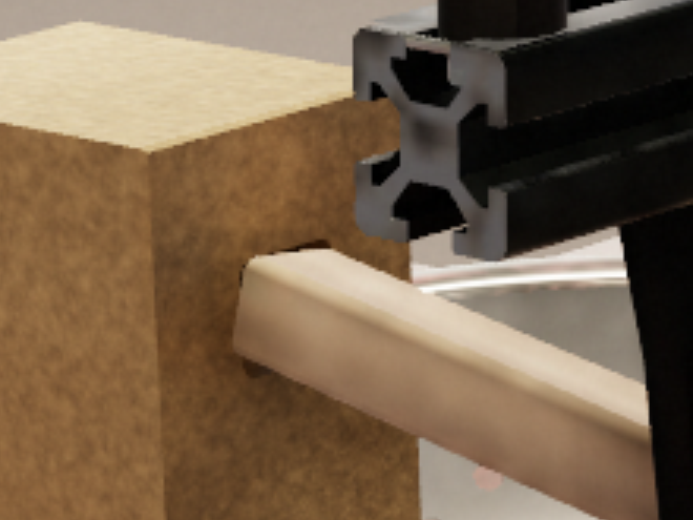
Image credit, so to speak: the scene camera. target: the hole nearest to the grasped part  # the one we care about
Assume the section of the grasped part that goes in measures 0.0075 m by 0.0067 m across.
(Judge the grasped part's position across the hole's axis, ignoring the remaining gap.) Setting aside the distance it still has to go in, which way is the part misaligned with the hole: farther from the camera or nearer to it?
Nearer

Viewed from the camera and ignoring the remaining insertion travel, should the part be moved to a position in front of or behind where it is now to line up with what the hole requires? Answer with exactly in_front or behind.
behind

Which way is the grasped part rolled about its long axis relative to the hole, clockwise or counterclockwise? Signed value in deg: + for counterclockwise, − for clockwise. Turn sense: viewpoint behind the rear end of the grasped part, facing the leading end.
-7

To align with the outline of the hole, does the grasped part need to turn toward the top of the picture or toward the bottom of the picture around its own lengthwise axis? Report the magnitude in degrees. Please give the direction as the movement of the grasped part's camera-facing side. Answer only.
Down, 7°

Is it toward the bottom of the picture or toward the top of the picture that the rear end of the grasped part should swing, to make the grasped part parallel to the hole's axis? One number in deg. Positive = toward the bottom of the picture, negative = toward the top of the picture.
-9

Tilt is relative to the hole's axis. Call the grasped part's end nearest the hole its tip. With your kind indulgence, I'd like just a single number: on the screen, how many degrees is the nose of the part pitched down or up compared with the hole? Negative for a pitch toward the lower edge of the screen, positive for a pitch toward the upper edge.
+9°

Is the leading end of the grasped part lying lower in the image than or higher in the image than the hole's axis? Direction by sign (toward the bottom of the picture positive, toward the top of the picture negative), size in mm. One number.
0

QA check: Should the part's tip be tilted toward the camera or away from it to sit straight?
The tip should be tilted 3° away from the camera.

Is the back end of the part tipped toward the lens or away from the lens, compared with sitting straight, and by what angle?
Away from the lens, 3°

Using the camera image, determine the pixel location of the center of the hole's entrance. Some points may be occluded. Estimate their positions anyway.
(288, 308)

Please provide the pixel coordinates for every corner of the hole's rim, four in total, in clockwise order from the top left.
(238, 263), (332, 235), (337, 352), (243, 381)

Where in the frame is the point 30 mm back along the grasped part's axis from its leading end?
(635, 452)

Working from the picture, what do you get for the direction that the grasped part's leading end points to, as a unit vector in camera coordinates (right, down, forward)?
[-0.67, -0.29, 0.69]

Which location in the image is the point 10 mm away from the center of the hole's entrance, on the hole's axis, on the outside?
(405, 333)

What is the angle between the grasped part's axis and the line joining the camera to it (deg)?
50°

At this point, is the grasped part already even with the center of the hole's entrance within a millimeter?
Yes

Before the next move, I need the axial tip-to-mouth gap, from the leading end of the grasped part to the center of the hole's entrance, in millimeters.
1 mm

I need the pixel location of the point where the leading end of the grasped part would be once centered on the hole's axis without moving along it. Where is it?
(297, 310)

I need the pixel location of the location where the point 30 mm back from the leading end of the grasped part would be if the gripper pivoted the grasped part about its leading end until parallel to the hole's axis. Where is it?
(641, 374)

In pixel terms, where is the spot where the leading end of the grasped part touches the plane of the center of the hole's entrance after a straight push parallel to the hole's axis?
(265, 295)
